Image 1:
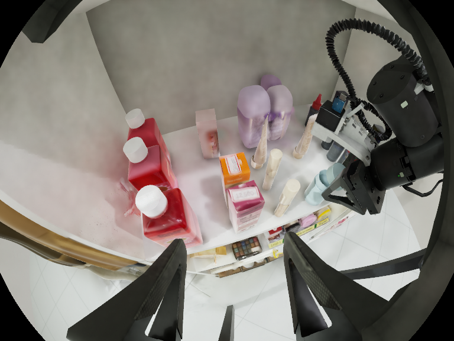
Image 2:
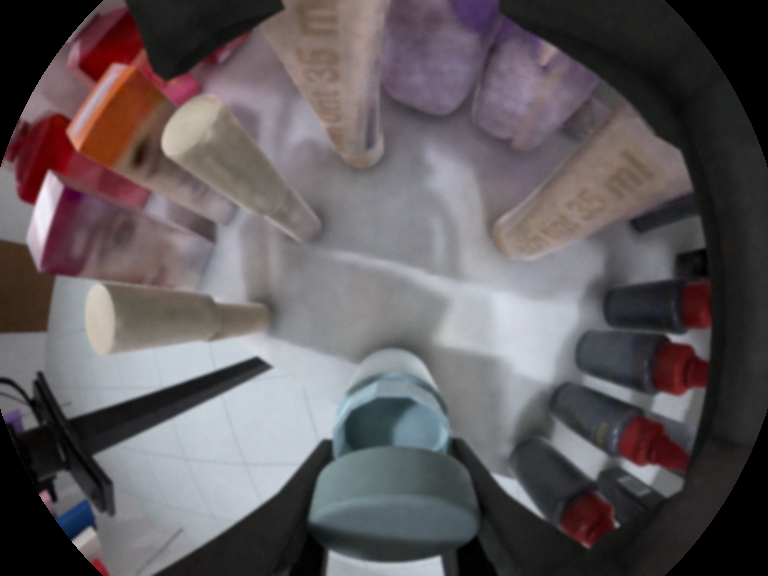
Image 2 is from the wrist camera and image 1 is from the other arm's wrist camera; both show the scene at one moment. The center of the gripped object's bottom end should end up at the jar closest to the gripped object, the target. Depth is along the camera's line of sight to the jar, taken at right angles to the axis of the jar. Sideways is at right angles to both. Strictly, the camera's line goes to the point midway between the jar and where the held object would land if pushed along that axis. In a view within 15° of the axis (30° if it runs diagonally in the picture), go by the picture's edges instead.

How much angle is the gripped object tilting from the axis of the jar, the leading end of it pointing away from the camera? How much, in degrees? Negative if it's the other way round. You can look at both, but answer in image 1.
-3

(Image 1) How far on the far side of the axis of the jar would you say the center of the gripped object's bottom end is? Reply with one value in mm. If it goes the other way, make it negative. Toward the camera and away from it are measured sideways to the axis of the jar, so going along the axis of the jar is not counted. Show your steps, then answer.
Image 1: leading end at (335, 178), jar at (327, 178)
Image 2: leading end at (393, 491), jar at (391, 446)
Let g be the gap along the axis, d the offset away from image 1's camera, and s the offset downward in image 1
s ≈ 9.7 mm
In image 1 it looks 7.8 mm out along the axis: 0.68 g + 0.73 d - 0.02 s = 7.8
In image 2 it looks 0.6 mm across the axis (right is positive): 0.99 d - 0.13 s = 0.6
Solving: g = 9.7 mm, d = 1.9 mm
=> +1.9

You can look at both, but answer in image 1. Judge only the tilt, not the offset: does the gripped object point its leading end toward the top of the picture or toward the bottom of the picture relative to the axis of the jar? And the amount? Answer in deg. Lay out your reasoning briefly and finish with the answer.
Leading end at (335, 178)
10 mm back along its center line: (339, 176)
If it were straight, that would be at (337, 174)
The difference has a component of 1.9 px toward the bottom of the picture
At about 0.62 px/mm, that's 1.9 / 0.62 = 3.1 mm
Its rear end leans asin(3.1 / 10) = 18° that way, so its leading end points toward the top of the picture
=> Up, 18°

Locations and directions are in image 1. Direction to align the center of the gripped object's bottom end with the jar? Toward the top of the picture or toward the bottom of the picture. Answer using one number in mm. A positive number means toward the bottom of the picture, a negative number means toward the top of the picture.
-9.7
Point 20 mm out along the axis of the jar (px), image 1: (333, 171)
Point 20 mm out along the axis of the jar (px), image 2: (391, 486)
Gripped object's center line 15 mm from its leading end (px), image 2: (394, 537)
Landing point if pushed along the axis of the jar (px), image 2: (393, 473)
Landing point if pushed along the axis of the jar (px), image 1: (332, 181)
